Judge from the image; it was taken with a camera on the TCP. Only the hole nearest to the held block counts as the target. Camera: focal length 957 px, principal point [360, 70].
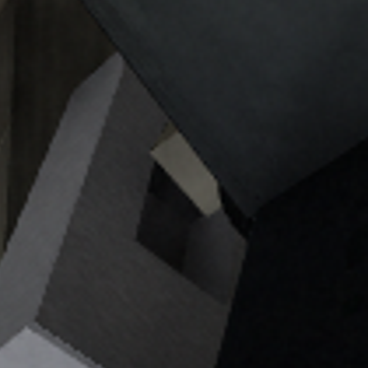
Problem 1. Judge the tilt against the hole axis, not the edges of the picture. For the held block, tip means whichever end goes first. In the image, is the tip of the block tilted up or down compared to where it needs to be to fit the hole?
up

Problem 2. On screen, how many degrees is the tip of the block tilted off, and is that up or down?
4.2°, up

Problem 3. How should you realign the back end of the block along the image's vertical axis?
Tilt it up

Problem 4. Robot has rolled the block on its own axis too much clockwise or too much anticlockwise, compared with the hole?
clockwise

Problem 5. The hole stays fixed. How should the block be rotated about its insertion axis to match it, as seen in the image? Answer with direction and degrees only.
counterclockwise 11.4 degrees

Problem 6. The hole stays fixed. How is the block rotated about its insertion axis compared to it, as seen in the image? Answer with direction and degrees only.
clockwise 11.4 degrees

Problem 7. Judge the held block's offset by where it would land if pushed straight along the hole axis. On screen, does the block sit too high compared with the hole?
Yes

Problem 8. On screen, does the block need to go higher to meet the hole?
No
